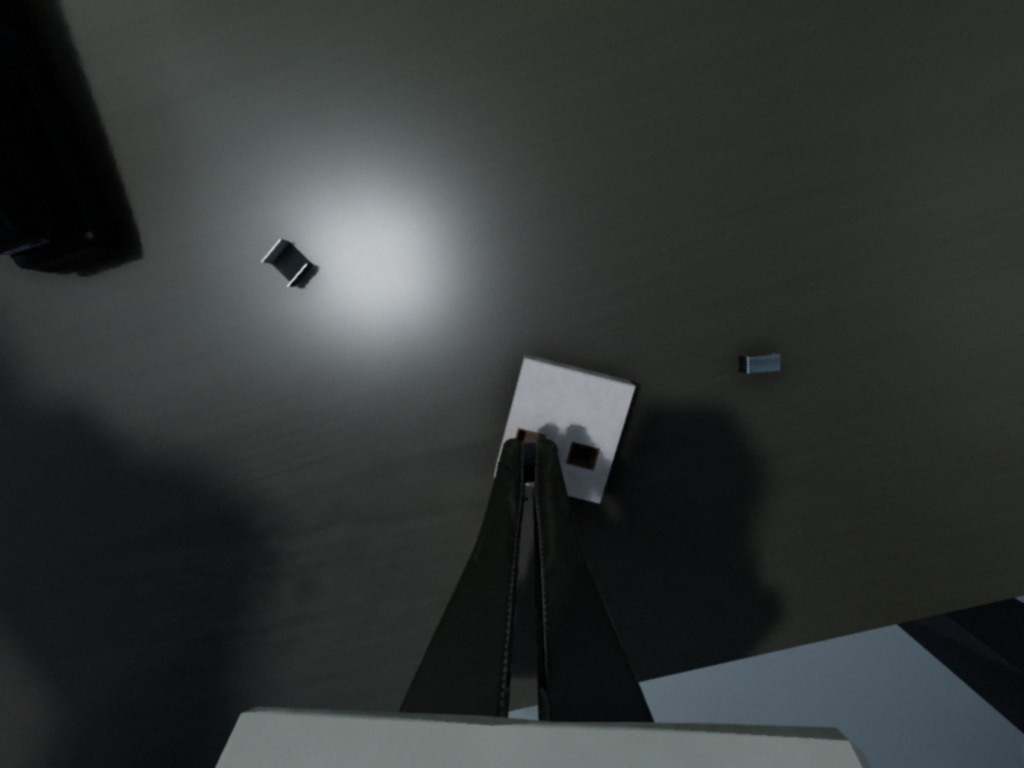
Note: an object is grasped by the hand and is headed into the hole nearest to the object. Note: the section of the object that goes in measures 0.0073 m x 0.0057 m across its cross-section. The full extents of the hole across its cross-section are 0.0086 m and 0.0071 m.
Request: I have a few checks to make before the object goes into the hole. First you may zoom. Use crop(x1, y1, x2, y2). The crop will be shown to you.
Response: crop(470, 400, 580, 510)
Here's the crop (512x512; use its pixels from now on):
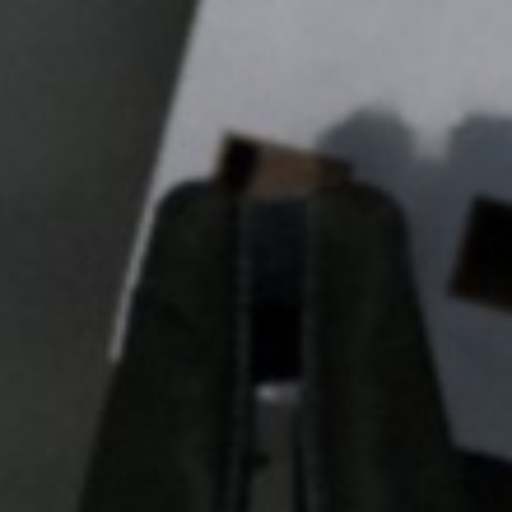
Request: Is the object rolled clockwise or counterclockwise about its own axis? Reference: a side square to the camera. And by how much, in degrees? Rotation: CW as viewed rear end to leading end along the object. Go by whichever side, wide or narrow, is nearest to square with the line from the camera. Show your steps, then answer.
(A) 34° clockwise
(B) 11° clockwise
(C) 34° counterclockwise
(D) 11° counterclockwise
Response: Across its leading end, its midline runs from (222, 240) to (333, 224)
Square to the camera, that would run from (221, 230) to (334, 233)
So it's rolled about 11° counterclockwise
=> D
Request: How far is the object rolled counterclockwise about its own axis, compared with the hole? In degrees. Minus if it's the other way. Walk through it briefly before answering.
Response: Across its leading end, its midline runs from (222, 240) to (333, 224)
Matched to the hole, that would run from (222, 219) to (332, 244)
So it's rolled about 25° counterclockwise
=> 25
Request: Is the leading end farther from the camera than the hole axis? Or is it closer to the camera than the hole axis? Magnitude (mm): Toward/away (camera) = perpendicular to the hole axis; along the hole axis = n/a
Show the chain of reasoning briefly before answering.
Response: Leading end at (277, 232), hole at (275, 198)
Gap along the axis ≈ 17.9 mm
Pushed straight in, it lands at (277, 155)
Its miss has a component of 43.0 px closer to the camera
Scale that way ≈ 13.23 px/mm
Offset = 43.0 / 13.23 = 3.3 mm
=> 3.3 mm closer
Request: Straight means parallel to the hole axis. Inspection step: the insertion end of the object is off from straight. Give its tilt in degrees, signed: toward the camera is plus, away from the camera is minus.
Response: 15°
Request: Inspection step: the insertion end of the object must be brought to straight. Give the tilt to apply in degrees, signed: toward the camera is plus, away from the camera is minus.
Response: -15°
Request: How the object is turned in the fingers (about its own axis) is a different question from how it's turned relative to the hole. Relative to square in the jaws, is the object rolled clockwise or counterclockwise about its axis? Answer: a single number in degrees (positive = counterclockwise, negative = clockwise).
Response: 12
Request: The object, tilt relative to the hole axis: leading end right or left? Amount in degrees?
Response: 1° right
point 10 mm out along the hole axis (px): (275, 241)
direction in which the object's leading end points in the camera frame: [0.04, -0.42, 0.91]
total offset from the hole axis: 3.3 mm
